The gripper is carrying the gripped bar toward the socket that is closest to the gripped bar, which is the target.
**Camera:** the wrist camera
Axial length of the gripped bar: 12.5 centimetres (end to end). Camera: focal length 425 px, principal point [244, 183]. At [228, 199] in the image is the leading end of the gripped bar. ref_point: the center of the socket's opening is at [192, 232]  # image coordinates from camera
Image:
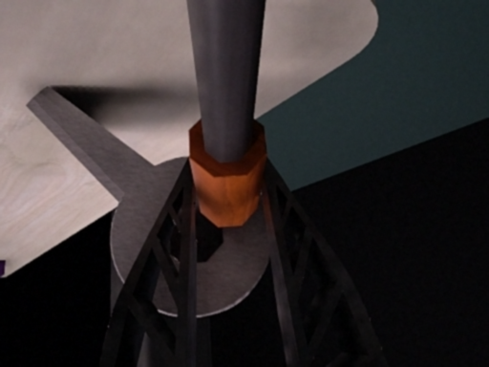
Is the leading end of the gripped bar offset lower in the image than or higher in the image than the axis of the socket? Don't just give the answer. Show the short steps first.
Leading end at [228, 199], socket at [192, 232]
Gap along the axis ≈ 8.2 mm
Pushed straight in, it lands at [228, 205]
Its miss has a component of 26.3 px toward the top of the picture
Scale that way ≈ 3.07 px/mm
Offset = 26.3 / 3.07 = 8.6 mm
Answer: higher

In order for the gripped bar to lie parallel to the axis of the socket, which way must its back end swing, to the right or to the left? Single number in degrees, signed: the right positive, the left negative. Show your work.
Leading end at [228, 199]
50 mm back along its center line: [227, 115]
If it were straight, that would be at [221, 136]
The difference has a component of 4.9 px to the right
At about 5.15 px/mm, that's 4.9 / 5.15 = 1.0 mm
Its back end leans asin(1.0 / 50) = 1° that way, so its leading end points to the left
Answer: -1

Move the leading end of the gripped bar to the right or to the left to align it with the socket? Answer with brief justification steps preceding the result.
Leading end at [228, 199], socket at [192, 232]
Gap along the axis ≈ 8.2 mm
Pushed straight in, it lands at [228, 205]
Its miss has a component of 36.1 px to the right
Scale that way ≈ 3.12 px/mm
Offset = 36.1 / 3.12 = 11.6 mm
Answer: left

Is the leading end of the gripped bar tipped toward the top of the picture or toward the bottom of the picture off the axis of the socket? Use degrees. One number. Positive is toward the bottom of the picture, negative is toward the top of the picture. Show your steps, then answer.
Leading end at [228, 199]
50 mm back along its center line: [227, 115]
If it were straight, that would be at [221, 136]
The difference has a component of 22.1 px toward the top of the picture
At about 4.75 px/mm, that's 22.1 / 4.75 = 4.7 mm
Its back end leans asin(4.7 / 50) = 5° that way, so its leading end points toward the bottom of the picture
Answer: 5
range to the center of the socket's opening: 13.7 cm
